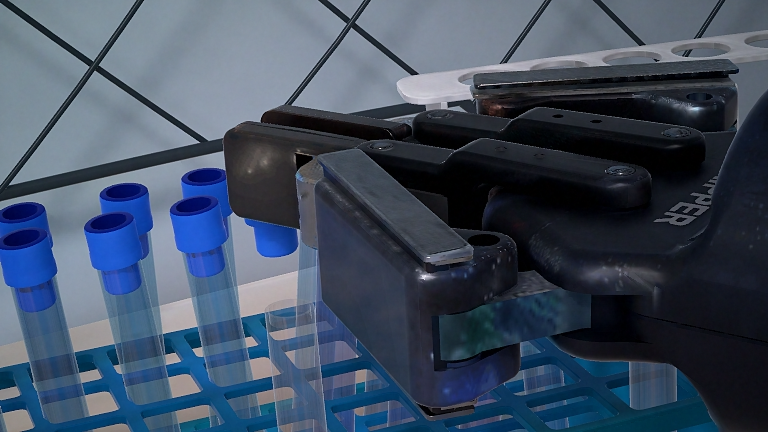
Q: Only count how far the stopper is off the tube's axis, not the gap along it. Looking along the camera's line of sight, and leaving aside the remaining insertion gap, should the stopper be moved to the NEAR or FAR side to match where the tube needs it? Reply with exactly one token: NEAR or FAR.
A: NEAR

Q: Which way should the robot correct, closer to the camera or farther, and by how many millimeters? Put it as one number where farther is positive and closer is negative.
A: -5.7 mm

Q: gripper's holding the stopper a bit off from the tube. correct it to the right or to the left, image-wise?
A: to the right
